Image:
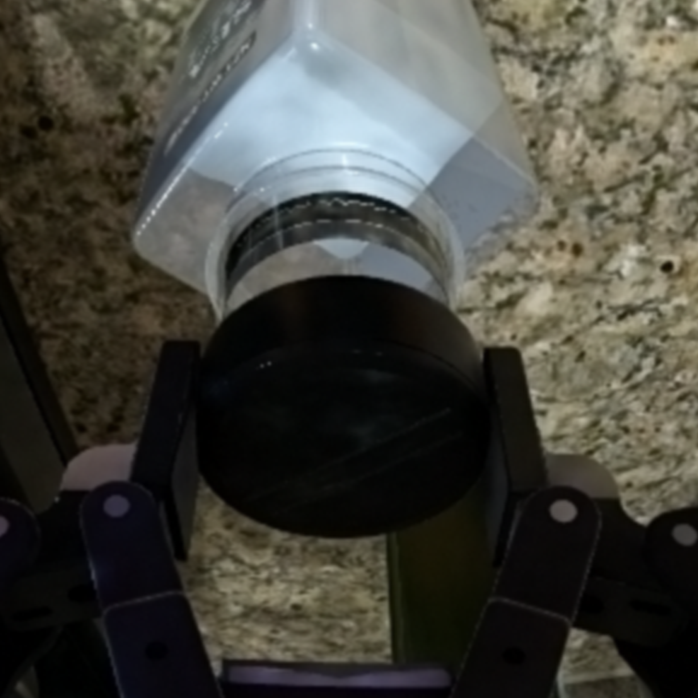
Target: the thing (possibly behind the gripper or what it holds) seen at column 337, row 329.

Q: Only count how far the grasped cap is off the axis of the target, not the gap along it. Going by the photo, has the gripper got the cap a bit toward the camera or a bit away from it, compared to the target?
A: A bit away from the camera, 3.2 mm.

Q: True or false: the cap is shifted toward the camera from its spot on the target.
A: False

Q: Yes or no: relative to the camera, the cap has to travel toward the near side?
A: Yes
